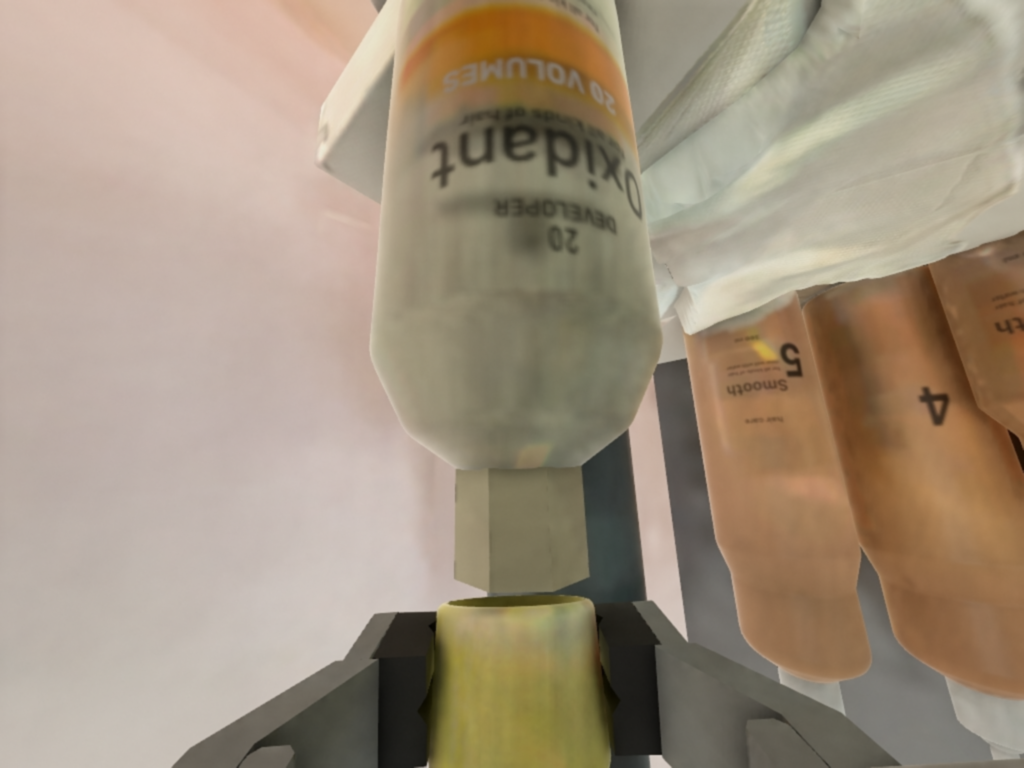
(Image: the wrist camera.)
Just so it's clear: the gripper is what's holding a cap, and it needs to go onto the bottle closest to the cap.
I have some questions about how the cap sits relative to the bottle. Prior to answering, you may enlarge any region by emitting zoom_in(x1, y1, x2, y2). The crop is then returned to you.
zoom_in(400, 468, 700, 768)
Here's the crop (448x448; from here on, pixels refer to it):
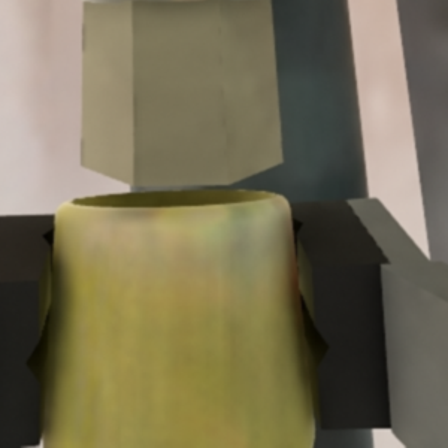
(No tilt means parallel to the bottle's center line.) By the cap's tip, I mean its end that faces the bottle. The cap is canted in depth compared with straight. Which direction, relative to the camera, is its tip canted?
Away from the camera
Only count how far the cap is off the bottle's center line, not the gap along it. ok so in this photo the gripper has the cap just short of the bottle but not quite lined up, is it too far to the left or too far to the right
too far to the left
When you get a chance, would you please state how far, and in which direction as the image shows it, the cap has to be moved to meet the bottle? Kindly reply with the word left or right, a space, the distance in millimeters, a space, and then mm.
right 1.6 mm
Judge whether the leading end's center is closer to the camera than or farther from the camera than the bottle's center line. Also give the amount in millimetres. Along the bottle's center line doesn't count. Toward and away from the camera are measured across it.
5.4 mm farther
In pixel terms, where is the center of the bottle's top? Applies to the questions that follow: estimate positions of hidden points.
(182, 152)
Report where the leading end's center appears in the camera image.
(172, 197)
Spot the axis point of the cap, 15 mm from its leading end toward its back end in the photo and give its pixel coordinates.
(176, 330)
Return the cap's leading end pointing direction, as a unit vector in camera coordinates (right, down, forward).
[-0.03, -0.88, 0.48]
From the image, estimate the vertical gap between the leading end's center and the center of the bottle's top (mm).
7.5
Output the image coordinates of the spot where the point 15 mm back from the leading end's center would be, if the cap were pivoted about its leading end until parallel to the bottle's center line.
(175, 316)
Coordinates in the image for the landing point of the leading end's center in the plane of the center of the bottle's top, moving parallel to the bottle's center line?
(171, 141)
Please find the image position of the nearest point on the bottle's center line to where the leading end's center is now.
(183, 212)
